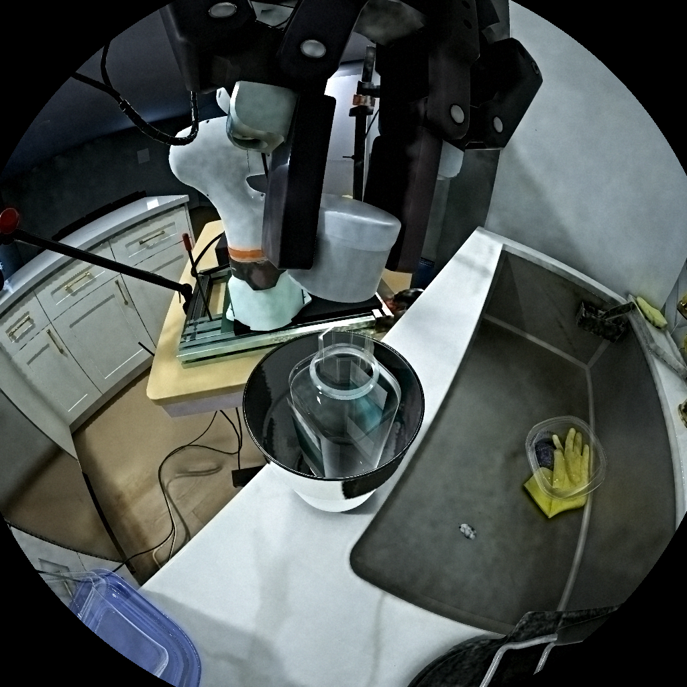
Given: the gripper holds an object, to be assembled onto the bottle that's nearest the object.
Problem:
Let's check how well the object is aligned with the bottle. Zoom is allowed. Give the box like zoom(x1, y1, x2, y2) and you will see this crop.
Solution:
zoom(160, 210, 440, 490)
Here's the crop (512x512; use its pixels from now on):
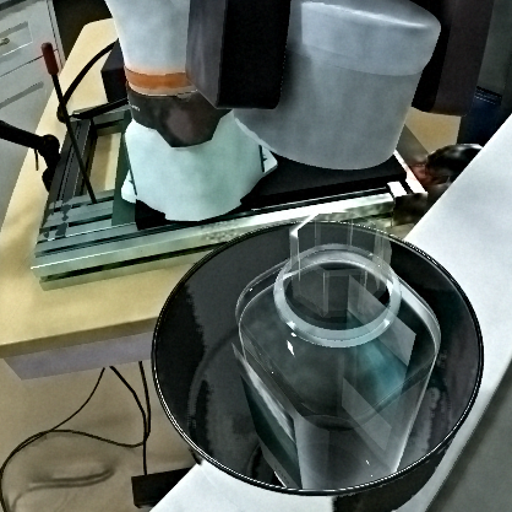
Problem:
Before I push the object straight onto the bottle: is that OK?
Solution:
Not yet. Swing the object's upper end 14° left and 2° closer to the camera, pivoting on its lower end. Move the object 4.0 mm right and 1.6 mm farther from the camera. Then guide it straight on.
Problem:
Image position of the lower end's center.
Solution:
(315, 123)
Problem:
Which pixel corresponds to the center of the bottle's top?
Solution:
(339, 238)
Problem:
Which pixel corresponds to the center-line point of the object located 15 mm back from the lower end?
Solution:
(344, 21)
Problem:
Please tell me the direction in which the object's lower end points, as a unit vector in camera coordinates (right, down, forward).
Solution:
[-0.26, 0.73, 0.64]
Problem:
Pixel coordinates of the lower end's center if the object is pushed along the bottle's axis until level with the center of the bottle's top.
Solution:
(316, 244)
